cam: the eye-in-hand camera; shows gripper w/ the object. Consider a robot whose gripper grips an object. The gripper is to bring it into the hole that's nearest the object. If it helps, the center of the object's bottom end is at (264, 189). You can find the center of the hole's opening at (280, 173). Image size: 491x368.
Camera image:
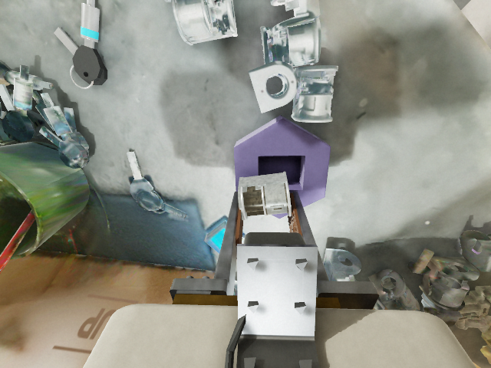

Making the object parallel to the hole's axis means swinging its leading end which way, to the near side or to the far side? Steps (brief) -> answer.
If it were straight, the object would be seen about 24° from end-on
It's seen about 33° from end-on
Its back end leans 33 - 24 = 9° to the far side, so its leading end points to the near side
Answer: Far side
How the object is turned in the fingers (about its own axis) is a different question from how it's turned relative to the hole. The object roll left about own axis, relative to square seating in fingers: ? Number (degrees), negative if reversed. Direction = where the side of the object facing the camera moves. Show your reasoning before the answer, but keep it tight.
Across its leading end, its midline runs from (242, 191) to (286, 186)
Square in the fingers, that would run from (242, 189) to (286, 189)
So it's rolled about 8° left
Answer: 8
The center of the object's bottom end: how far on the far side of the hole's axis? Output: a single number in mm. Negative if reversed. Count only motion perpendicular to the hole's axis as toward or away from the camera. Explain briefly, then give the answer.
Leading end at (264, 189), hole at (280, 173)
Gap along the axis ≈ 5.9 mm
Pushed straight in, it lands at (264, 186)
Its miss has a component of 10.9 px to the far side
Scale that way ≈ 1.11 px/mm
Offset = 10.9 / 1.11 = 9.8 mm
Answer: 9.8
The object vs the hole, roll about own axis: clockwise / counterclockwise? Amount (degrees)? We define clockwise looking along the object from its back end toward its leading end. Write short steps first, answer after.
Across its leading end, its midline runs from (242, 191) to (286, 186)
Matched to the hole, that would run from (242, 189) to (286, 188)
So it's rolled about 8° counterclockwise
Answer: Counterclockwise, 8°
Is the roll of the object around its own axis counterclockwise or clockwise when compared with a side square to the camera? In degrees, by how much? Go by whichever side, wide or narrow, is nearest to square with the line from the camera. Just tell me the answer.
Counterclockwise, 5°
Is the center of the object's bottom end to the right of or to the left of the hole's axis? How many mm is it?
Left, 14.9 mm
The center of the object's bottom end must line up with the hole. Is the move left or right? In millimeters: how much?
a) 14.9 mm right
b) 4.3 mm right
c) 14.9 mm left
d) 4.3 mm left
a
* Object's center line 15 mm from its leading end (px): (264, 199)
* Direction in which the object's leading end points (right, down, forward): [0.05, -0.53, 0.85]
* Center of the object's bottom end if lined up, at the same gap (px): (281, 175)
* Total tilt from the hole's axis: 9°
